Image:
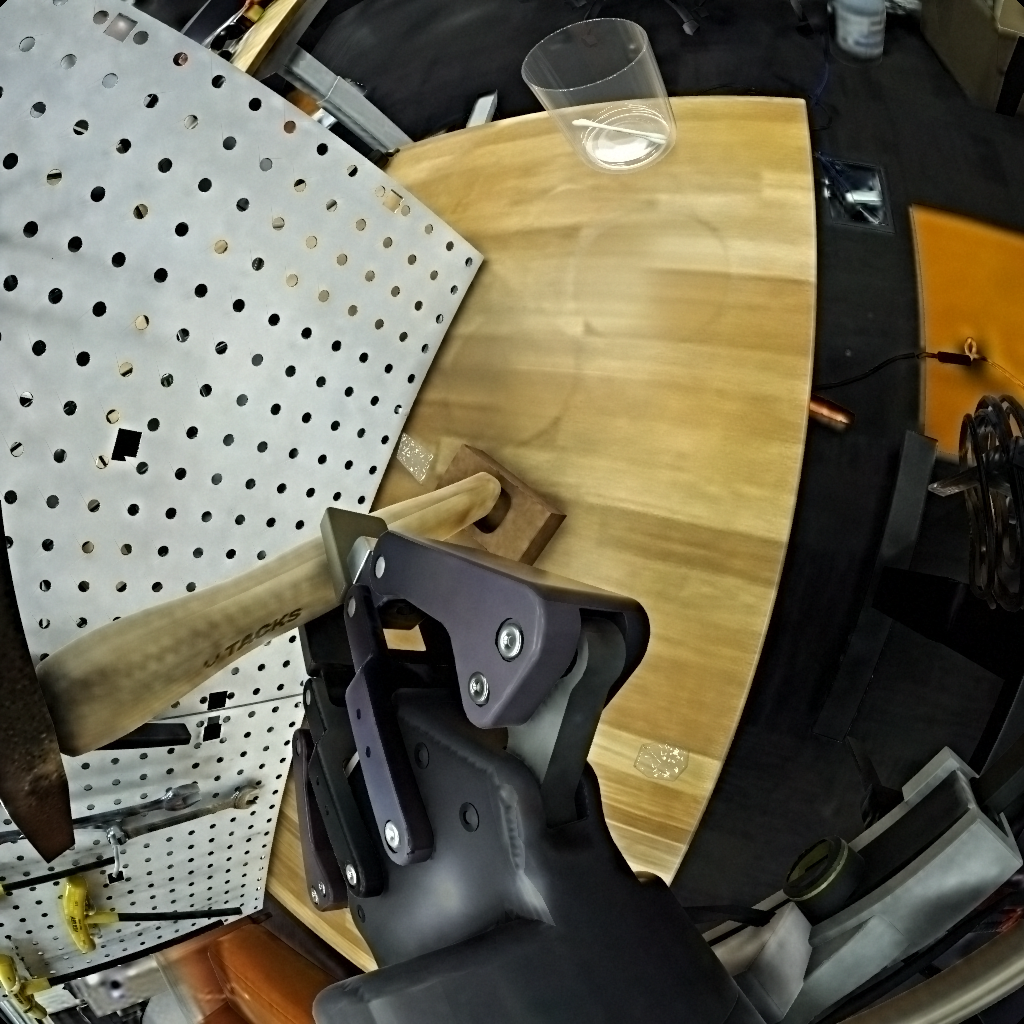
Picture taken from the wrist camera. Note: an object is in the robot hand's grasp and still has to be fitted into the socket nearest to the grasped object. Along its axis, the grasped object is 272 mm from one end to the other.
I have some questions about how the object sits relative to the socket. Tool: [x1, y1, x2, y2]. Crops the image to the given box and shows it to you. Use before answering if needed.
[350, 400, 560, 610]
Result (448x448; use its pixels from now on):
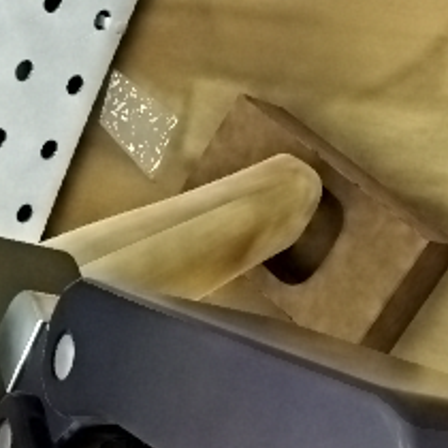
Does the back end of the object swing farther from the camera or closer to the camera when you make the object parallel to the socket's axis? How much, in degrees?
13° farther
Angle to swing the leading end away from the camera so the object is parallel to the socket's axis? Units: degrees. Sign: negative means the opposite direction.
-13
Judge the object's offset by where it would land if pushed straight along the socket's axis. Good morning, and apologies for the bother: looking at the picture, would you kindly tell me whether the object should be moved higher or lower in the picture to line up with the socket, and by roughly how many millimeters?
Lower, by 7.9 mm
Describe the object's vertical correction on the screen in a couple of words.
Move it down
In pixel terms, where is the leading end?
(282, 201)
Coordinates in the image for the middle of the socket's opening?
(300, 232)
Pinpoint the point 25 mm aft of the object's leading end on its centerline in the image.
(249, 217)
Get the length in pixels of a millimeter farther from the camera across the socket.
3.0
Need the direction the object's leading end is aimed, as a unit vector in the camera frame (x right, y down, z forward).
[0.28, -0.19, 0.94]
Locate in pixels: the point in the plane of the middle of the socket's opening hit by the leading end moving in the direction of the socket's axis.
(304, 205)
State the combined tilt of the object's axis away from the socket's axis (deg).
19
